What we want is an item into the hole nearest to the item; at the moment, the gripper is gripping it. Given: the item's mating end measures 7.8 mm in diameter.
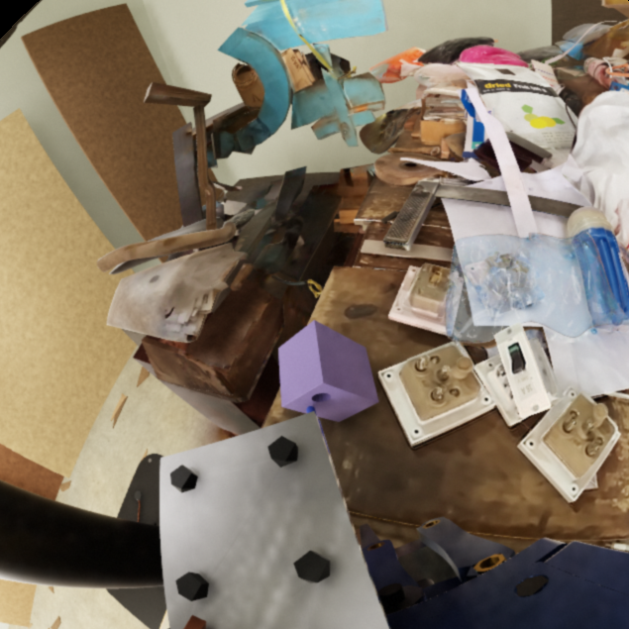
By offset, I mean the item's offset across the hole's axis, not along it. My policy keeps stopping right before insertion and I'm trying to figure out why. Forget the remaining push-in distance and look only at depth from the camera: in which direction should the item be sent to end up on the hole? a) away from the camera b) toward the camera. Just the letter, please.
b

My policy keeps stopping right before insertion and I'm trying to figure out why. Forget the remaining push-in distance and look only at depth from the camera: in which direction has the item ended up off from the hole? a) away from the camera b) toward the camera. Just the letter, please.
a

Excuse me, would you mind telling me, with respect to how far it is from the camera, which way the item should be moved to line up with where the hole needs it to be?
Nearer the camera

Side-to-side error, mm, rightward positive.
-8 mm

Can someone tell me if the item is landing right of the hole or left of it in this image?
It's landing left of it.

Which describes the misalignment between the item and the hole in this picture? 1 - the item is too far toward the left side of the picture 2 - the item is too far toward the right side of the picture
1

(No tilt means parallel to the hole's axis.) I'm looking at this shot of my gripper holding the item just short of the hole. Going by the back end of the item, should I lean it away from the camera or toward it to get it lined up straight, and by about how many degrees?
Away from the camera, 12°

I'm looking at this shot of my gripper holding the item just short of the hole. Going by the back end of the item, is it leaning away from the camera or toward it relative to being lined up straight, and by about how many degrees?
Toward the camera, 12°
